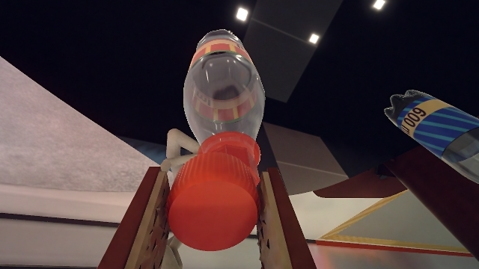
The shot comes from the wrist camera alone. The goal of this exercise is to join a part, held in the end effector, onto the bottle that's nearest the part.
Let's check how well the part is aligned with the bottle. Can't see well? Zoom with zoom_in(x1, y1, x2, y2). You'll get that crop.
zoom_in(110, 80, 290, 260)
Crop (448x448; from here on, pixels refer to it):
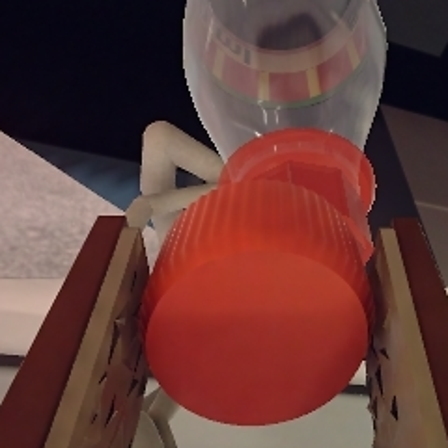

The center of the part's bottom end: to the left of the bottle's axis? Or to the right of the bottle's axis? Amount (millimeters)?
Left, 6.9 mm

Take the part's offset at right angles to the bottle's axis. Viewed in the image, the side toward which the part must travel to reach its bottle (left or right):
Right

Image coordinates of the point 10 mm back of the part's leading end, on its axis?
(260,311)

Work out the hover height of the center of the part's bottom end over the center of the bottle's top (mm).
6.6 mm

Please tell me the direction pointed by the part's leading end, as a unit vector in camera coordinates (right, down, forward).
[-0.11, -0.33, 0.94]

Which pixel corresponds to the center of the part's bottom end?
(261,268)

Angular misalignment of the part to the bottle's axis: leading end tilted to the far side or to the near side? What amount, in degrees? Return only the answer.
Far side, 17°

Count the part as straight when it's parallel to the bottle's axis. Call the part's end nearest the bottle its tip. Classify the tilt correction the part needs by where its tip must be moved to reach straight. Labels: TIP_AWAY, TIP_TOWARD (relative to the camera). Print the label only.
TIP_TOWARD

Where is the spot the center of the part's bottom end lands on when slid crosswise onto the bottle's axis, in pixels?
(305,291)

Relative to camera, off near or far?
Near

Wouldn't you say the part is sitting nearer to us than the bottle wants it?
Yes

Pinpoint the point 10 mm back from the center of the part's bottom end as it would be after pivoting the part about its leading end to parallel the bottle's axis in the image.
(260,326)

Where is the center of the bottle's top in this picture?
(302,259)

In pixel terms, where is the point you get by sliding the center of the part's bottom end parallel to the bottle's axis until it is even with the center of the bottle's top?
(261,235)

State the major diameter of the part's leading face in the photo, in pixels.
199 px

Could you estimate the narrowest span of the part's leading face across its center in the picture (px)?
166 px
